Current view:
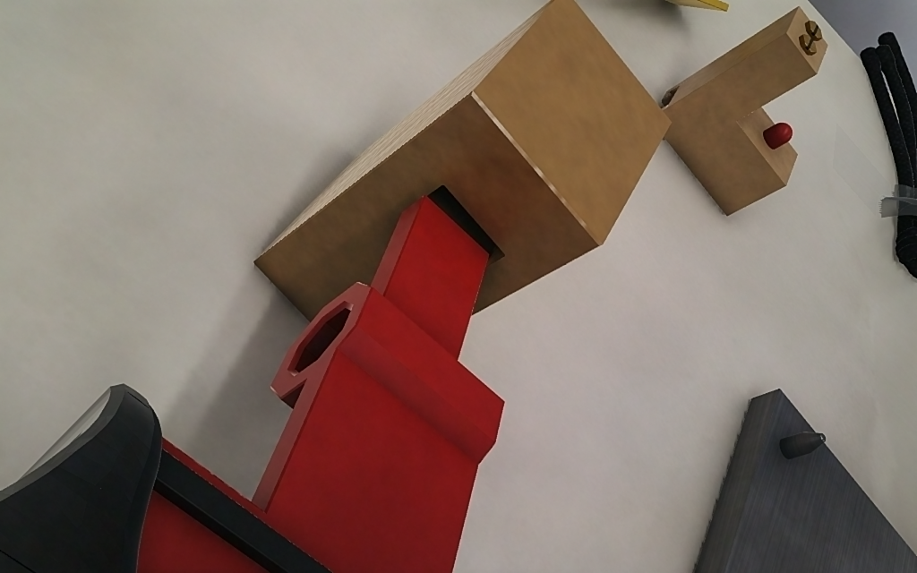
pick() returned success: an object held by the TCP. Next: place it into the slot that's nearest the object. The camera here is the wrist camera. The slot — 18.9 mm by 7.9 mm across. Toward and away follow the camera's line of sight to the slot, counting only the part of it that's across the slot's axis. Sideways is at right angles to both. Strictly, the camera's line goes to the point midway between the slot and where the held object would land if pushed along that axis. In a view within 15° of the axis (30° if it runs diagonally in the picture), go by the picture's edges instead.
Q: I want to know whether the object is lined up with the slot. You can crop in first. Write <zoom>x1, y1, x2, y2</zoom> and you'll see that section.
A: <zoom>200, 100, 590, 490</zoom>
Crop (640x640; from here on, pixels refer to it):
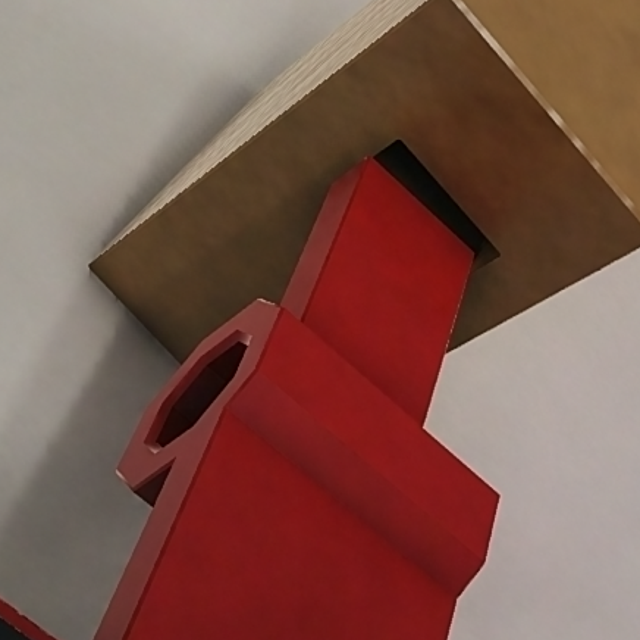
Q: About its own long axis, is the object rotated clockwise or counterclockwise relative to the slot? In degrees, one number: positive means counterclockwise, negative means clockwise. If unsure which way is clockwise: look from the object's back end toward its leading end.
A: 0
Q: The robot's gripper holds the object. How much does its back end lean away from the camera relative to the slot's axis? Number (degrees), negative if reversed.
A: -7
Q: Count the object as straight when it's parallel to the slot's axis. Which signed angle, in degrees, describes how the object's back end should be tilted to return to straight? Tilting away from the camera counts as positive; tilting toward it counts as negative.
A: +7°
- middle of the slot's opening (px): (430, 210)
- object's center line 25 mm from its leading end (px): (356, 351)
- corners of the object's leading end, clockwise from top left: (330, 184), (369, 153), (476, 252), (436, 280)
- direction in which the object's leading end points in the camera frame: [0.20, -0.61, 0.77]
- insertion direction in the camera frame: [0.41, -0.58, 0.71]
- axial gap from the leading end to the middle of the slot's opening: 3 mm
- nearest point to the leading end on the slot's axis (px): (418, 226)
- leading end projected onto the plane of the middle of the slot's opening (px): (415, 203)
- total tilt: 13 degrees
